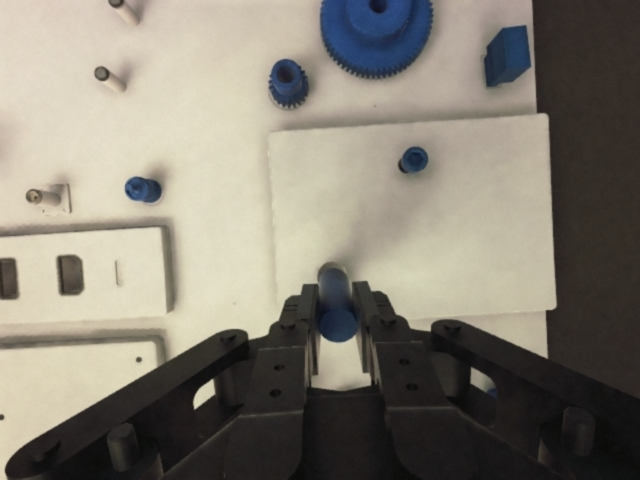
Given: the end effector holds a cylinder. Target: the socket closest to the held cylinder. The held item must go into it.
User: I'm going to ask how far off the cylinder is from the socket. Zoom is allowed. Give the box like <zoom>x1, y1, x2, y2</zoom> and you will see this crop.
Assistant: <zoom>290, 250, 390, 350</zoom>
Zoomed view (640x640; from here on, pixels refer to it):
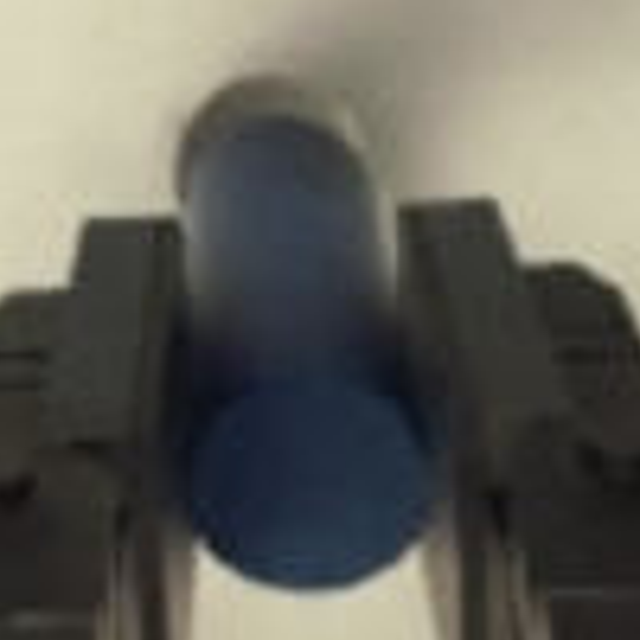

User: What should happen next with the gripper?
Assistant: Tilt the cylinder's back end 12.6° toward the top of the picture, pivoting on its leading end. Move the cylinder 0.8 mm to the left and 1.9 mm toward the top of the picture. Then push it straight in.

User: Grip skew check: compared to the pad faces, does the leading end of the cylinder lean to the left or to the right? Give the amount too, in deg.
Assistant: 0.9° left

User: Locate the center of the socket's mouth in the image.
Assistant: [271, 173]

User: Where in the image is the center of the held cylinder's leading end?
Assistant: [281, 202]

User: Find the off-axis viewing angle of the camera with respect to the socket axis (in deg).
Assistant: 7.3

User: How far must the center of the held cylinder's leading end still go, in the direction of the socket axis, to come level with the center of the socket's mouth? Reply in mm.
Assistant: Can't tell exactly when looking along the axis: roughly 0 to 8 mm. A look from the side would help.

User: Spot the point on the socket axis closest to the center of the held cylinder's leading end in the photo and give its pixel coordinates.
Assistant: [271, 180]

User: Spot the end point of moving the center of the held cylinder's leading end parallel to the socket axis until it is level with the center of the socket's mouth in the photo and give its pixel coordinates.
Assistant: [280, 195]
